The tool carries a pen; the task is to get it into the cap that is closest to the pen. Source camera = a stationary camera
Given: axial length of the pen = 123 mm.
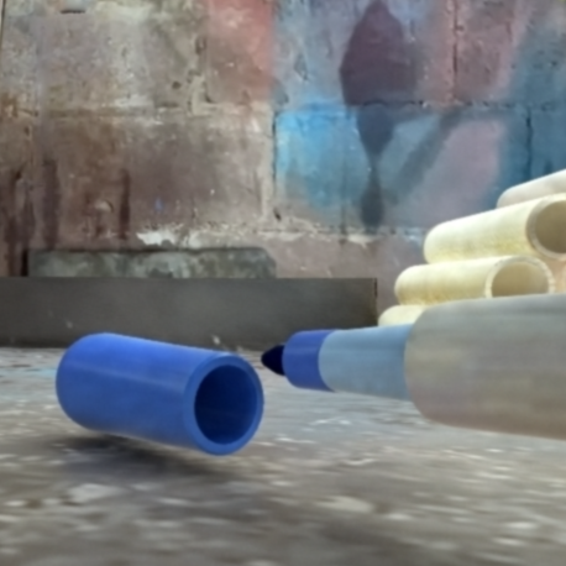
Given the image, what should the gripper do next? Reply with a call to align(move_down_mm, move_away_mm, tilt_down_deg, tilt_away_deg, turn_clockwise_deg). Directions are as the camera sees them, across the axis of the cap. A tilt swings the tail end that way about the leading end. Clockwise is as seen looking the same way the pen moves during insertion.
align(7.1, -2.7, 3, -1, 0)
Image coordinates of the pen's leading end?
[264, 359]
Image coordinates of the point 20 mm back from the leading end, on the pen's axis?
[386, 362]
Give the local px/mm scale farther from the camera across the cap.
5.5
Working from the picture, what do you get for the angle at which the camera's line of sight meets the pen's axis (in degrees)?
44
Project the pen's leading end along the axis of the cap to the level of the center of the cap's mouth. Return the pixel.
[247, 357]
